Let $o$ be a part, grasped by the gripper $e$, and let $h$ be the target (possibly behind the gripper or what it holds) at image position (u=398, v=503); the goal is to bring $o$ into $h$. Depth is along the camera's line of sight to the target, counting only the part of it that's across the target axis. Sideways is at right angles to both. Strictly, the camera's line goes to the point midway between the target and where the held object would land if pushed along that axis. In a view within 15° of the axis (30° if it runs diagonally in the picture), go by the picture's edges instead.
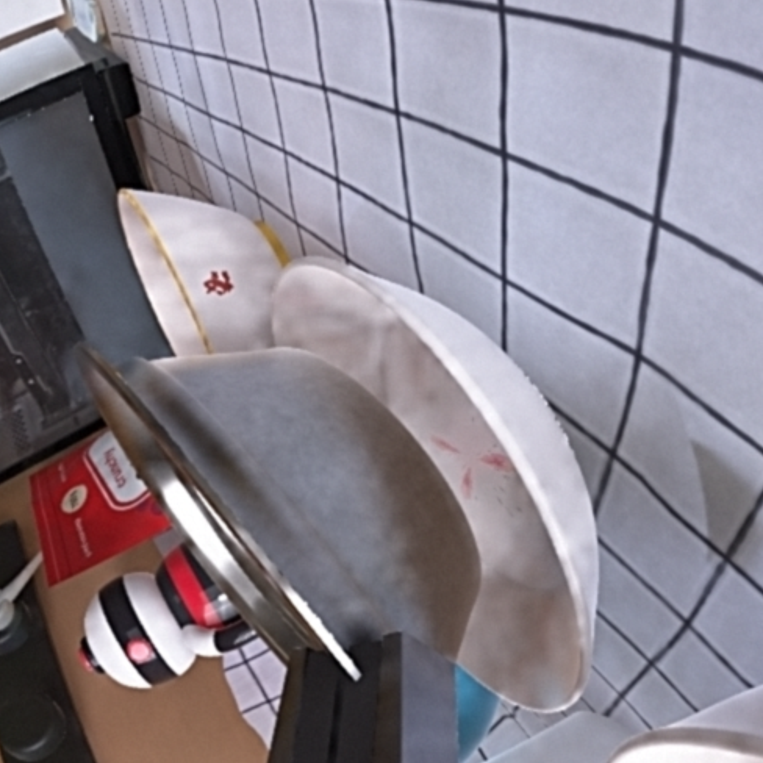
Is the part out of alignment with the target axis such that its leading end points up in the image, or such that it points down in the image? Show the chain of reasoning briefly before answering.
Leading end at (367,479)
50 mm back along its center line: (246,575)
If it were straight, that would be at (232,556)
The difference has a component of 23.3 px down in the image
At about 3.25 px/mm, that's 23.3 / 3.25 = 7.2 mm
Its tail end leans asin(7.2 / 50) = 8° that way, so its leading end points up in the image
Answer: up

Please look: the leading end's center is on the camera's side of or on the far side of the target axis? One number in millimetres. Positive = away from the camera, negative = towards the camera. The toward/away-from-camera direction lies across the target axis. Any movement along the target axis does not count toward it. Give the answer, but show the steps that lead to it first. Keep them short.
Leading end at (367,479), target at (398,503)
Gap along the axis ≈ 12.1 mm
Pushed straight in, it lands at (397,461)
Its miss has a component of 21.1 px towards the camera
Scale that way ≈ 0.88 px/mm
Offset = 21.1 / 0.88 = 24.0 mm
Answer: -24.0

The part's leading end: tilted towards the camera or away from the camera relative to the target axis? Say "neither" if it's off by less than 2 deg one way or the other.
away

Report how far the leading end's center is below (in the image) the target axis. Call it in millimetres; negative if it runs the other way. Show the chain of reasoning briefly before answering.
Leading end at (367,479), target at (398,503)
Gap along the axis ≈ 12.1 mm
Pushed straight in, it lands at (397,461)
Its miss has a component of 36.5 px up in the image
Scale that way ≈ 2.86 px/mm
Offset = 36.5 / 2.86 = 12.8 mm
Answer: -12.8

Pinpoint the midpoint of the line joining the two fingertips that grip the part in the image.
(372,671)

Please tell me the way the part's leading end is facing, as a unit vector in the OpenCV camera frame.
[0.75, -0.54, 0.39]

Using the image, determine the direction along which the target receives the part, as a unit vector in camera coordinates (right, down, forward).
[0.84, -0.44, 0.30]

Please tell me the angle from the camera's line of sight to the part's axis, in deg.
70

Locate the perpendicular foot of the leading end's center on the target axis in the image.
(371,520)

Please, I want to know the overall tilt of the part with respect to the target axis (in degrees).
9
